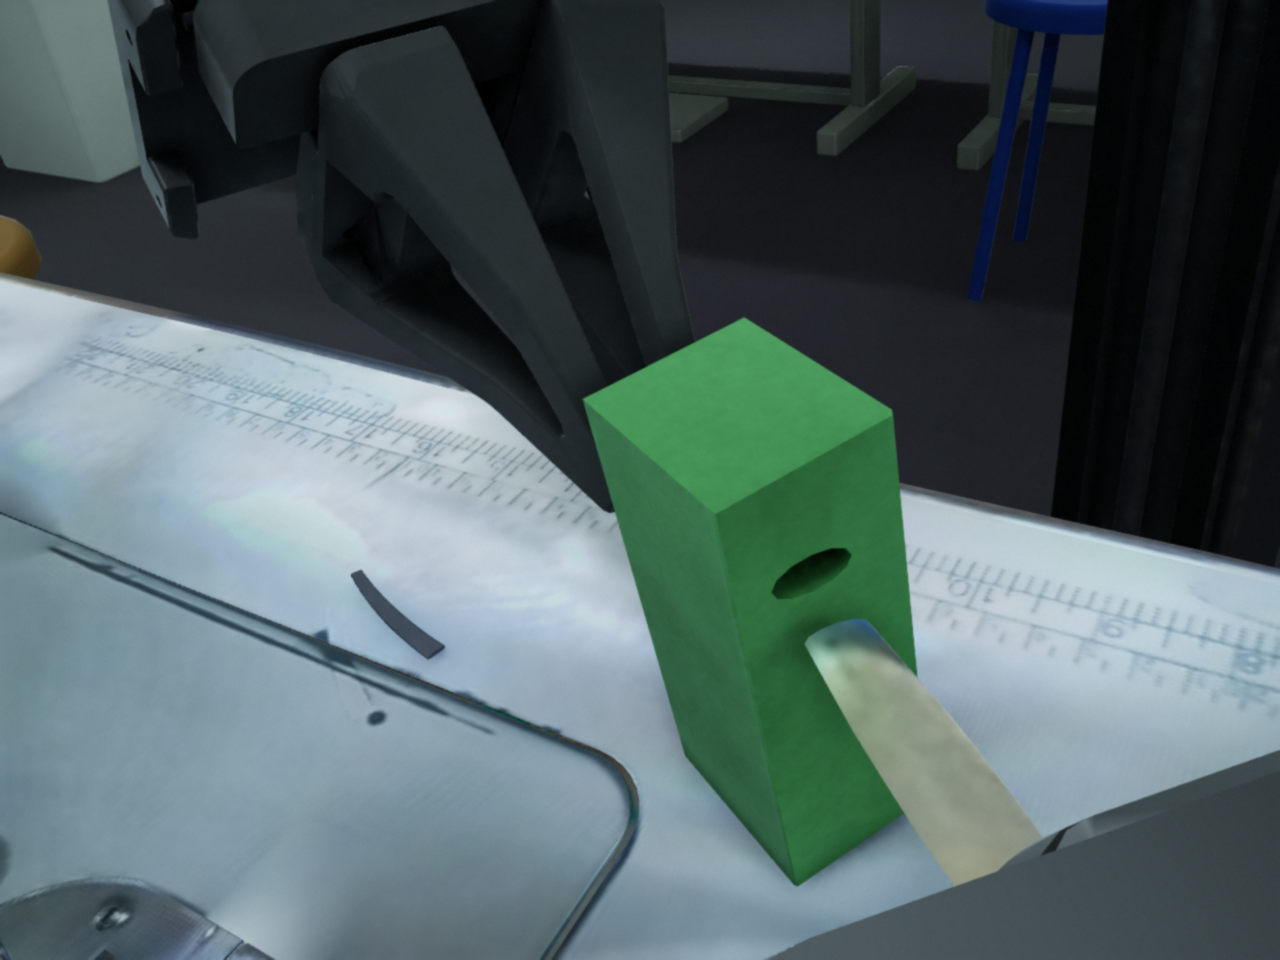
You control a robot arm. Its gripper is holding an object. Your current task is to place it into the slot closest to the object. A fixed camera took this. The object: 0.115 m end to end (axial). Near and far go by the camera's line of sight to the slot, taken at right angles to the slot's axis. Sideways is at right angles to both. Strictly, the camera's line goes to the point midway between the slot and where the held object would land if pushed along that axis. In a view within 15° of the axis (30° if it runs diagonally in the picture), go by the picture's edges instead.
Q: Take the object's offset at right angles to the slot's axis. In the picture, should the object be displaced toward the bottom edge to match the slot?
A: No

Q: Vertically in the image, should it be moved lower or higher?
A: Higher

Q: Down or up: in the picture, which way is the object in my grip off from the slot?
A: down

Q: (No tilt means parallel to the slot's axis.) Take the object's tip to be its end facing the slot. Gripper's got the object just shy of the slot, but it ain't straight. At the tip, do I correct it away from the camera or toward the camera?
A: Toward

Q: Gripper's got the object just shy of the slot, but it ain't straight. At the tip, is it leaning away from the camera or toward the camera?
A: Away

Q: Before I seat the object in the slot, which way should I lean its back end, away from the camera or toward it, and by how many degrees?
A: Away from the camera, by 6 degrees.

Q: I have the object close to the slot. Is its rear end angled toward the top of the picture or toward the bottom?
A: Bottom

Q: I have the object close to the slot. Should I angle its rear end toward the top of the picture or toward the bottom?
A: Top

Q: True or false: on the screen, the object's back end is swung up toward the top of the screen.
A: False

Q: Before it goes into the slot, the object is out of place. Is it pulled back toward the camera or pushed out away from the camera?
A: Pushed out

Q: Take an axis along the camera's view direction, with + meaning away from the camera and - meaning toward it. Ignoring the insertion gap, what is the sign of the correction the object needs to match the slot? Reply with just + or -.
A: -
